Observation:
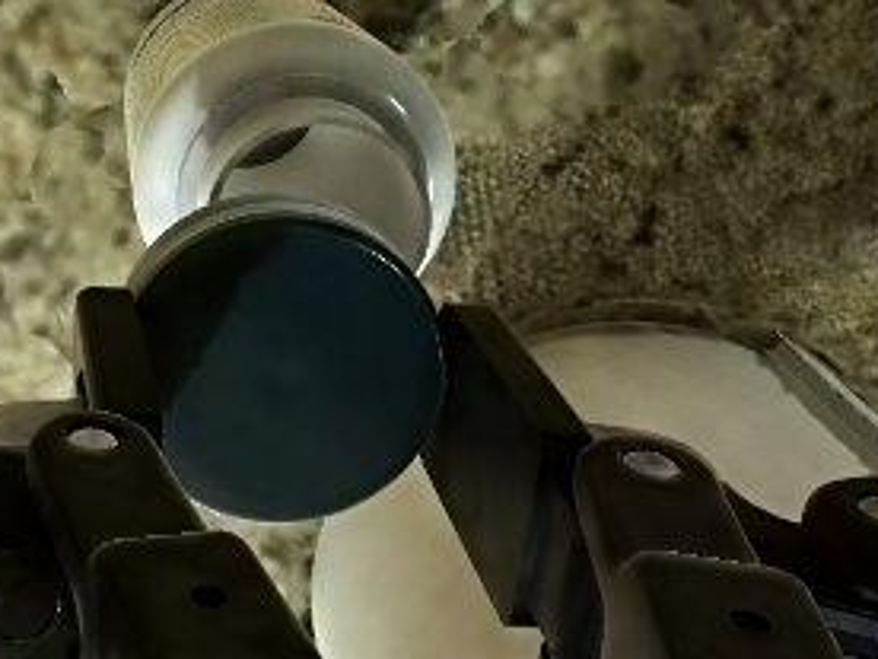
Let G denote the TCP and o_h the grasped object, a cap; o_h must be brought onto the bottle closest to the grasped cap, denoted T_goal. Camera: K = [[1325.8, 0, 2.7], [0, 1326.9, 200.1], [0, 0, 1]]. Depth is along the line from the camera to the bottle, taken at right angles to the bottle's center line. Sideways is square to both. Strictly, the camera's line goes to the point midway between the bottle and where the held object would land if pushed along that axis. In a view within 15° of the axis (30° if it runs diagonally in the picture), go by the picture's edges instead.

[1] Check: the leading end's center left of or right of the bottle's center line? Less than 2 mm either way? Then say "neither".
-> left

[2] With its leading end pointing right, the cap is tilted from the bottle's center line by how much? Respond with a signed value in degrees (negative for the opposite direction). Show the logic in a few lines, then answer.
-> Leading end at [266, 339]
10 mm back along its center line: [277, 369]
If it were straight, that would be at [276, 369]
The difference has a component of 1.1 px right
At about 8.21 px/mm, that's 1.1 / 8.21 = 0.1 mm
Its tail end leans asin(0.1 / 10) = 1° that way, so its leading end points left
So: -1

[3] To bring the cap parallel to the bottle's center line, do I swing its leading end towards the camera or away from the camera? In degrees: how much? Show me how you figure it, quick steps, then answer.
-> If it were straight, the cap would be seen about 22° from end-on
It's seen about 23° from end-on
Its tail end leans 23 - 22 = 1° away from the camera, so its leading end points towards the camera
So: away, 1 degree

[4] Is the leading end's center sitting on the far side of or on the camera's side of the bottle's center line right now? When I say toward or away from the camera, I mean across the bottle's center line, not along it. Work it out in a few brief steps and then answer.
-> Leading end at [266, 339], bottle at [317, 226]
Gap along the axis ≈ 18.4 mm
Pushed straight on, it lands at [251, 293]
Its miss has a component of 36.7 px away from the camera
Scale that way ≈ 6.69 px/mm
Offset = 36.7 / 6.69 = 5.5 mm
So: far side
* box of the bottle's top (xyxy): [203, 115, 432, 332]
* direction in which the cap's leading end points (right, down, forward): [0.05, -0.27, 0.96]
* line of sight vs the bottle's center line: 19 degrees
